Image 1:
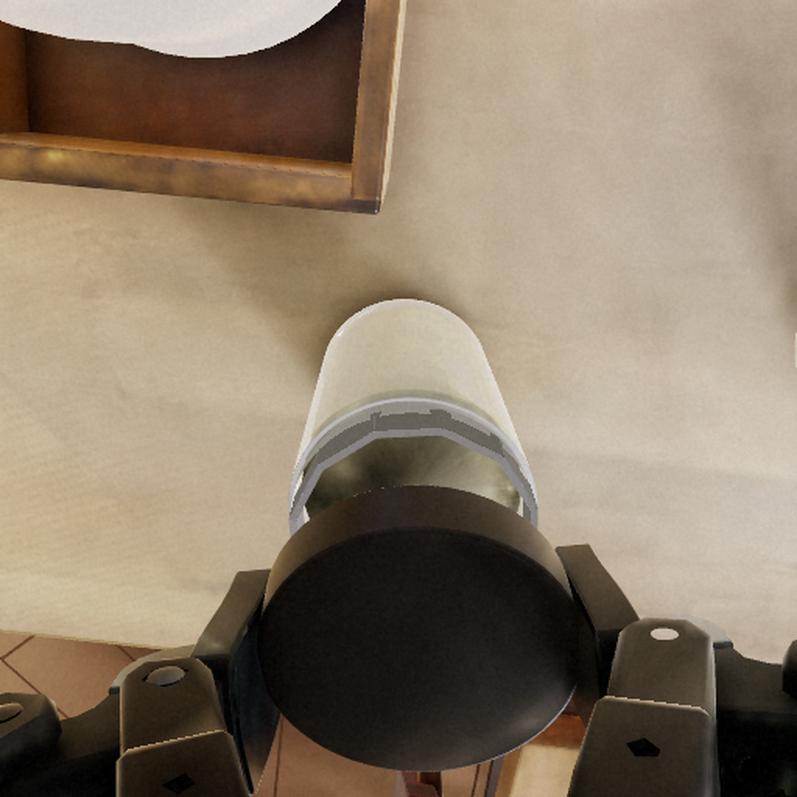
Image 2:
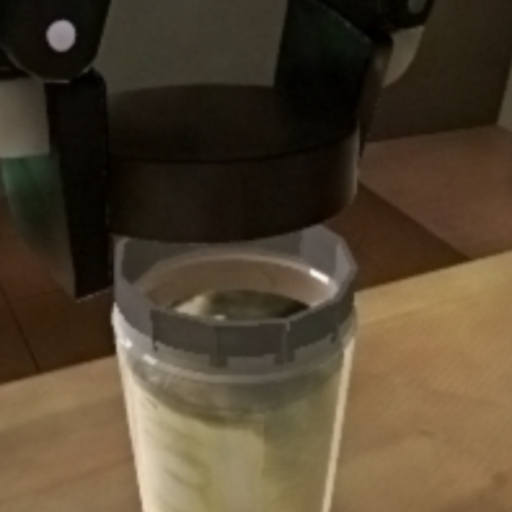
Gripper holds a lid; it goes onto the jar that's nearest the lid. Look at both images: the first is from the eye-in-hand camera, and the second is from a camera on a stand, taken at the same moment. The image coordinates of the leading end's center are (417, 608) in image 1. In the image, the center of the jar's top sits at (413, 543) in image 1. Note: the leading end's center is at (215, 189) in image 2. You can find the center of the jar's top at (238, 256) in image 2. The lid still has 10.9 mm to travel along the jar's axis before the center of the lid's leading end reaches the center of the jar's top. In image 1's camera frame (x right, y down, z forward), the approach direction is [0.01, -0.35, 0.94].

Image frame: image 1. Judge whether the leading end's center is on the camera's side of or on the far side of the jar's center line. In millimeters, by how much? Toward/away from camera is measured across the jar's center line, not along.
7 mm to the far side
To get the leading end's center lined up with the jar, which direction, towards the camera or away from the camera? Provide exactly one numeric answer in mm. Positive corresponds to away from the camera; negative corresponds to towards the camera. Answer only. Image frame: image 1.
-7
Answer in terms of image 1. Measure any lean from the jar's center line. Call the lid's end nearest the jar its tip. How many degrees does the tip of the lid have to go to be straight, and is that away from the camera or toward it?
5.2°, away from the camera
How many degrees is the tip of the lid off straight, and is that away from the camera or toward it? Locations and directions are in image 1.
5.2°, toward the camera
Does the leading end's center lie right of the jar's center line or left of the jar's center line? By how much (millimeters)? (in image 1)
0 mm
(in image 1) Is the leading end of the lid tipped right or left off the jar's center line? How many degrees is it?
1.0 degrees left
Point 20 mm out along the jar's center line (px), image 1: (415, 608)
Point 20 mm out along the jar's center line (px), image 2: (237, 152)
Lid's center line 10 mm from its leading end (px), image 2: (210, 133)
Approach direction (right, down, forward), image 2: [-0.10, 0.75, 0.66]
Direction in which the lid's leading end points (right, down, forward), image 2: [-0.03, 0.79, 0.62]
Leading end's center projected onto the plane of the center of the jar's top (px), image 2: (217, 242)
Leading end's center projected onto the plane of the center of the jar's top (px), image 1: (416, 574)
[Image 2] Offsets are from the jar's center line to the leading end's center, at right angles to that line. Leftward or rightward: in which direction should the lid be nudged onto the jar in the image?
Rightward
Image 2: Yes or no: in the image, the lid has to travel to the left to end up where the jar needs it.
No
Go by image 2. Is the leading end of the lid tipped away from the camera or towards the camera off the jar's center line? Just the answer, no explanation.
Towards
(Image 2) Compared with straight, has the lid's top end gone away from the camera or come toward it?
Away
